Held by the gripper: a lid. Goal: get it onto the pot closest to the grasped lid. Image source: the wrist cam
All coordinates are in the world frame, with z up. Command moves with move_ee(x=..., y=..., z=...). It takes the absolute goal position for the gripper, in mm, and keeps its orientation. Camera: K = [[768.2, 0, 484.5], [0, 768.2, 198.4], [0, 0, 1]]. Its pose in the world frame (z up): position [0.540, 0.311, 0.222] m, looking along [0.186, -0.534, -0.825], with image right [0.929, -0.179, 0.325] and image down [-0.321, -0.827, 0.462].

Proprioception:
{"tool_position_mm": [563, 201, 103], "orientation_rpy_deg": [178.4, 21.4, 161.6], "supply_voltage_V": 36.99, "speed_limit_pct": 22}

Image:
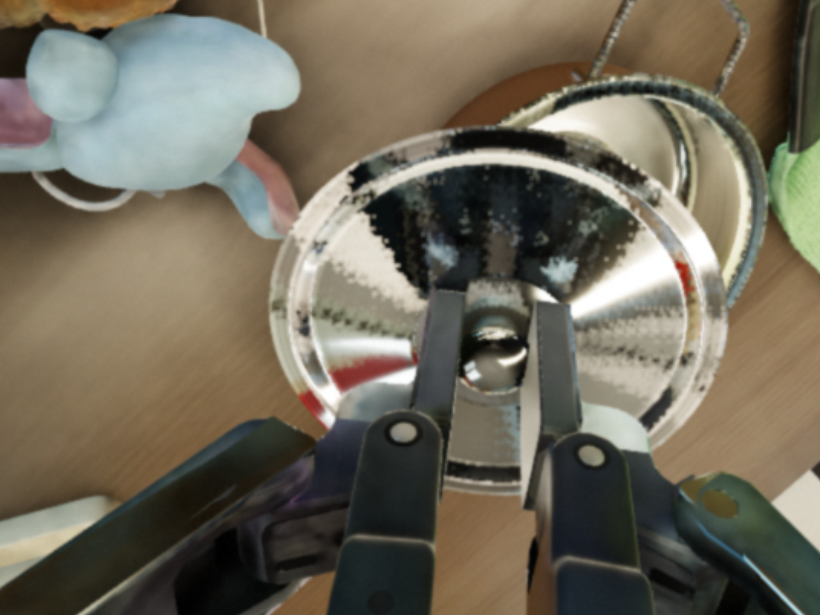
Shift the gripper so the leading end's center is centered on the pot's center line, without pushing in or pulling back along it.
move_ee(x=595, y=193, z=103)

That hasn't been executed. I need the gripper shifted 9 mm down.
move_ee(x=563, y=201, z=94)
